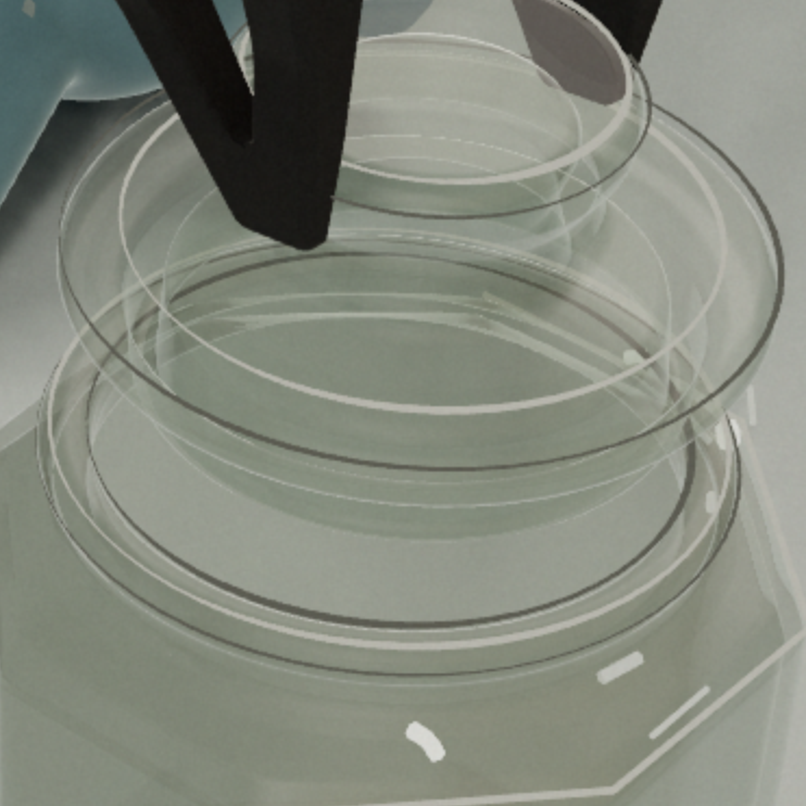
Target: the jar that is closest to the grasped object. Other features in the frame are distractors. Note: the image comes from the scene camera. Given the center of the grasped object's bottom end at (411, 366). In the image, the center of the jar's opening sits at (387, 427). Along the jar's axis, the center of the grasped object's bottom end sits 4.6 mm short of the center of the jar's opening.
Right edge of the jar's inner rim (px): (690, 453)
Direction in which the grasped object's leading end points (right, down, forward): [-0.09, 0.76, 0.64]
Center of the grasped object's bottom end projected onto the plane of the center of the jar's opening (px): (409, 393)
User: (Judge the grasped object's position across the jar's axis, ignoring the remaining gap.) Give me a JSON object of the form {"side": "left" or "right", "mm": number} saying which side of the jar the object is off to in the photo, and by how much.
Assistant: {"side": "right", "mm": 3}
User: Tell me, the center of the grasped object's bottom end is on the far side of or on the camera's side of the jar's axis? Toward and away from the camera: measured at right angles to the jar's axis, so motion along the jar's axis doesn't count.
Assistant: Far side
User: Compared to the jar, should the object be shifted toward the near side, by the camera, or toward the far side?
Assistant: Toward the near side, 8 mm.
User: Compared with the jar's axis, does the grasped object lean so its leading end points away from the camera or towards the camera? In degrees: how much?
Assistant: 1° away
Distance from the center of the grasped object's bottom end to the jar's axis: 8 mm
